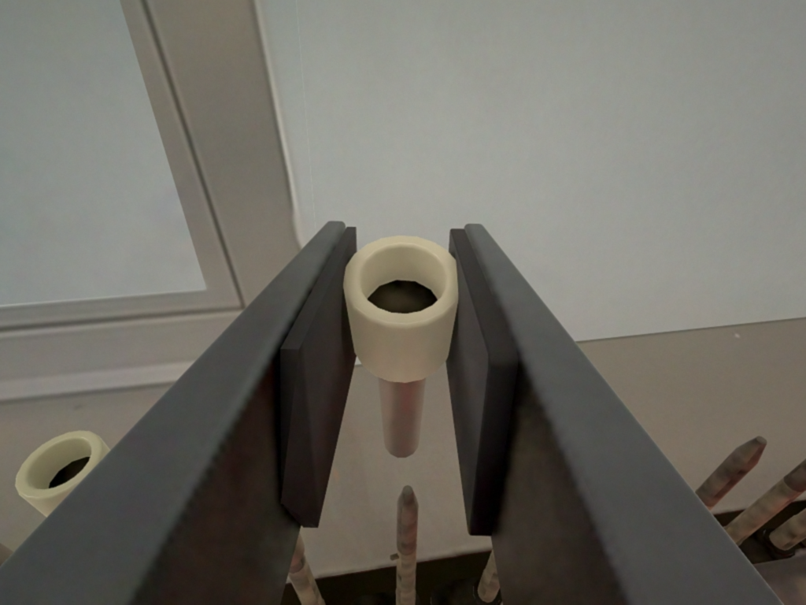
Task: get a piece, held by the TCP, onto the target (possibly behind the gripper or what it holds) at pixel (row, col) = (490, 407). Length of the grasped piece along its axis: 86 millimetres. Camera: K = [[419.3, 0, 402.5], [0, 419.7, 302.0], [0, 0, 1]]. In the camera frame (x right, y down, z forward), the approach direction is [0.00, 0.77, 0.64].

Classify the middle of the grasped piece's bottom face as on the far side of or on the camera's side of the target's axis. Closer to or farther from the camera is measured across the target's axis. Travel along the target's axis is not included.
Far side

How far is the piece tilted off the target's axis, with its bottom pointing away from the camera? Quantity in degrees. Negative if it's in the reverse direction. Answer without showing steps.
14

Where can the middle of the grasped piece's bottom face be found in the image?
[401, 439]

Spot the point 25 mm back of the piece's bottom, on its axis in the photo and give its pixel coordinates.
[401, 411]

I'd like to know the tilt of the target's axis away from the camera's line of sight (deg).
26

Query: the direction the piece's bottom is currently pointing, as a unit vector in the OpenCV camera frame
[-0.01, 0.60, 0.80]

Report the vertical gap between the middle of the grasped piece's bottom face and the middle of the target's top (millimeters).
31

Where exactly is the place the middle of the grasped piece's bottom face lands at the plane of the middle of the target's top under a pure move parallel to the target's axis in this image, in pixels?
[401, 484]
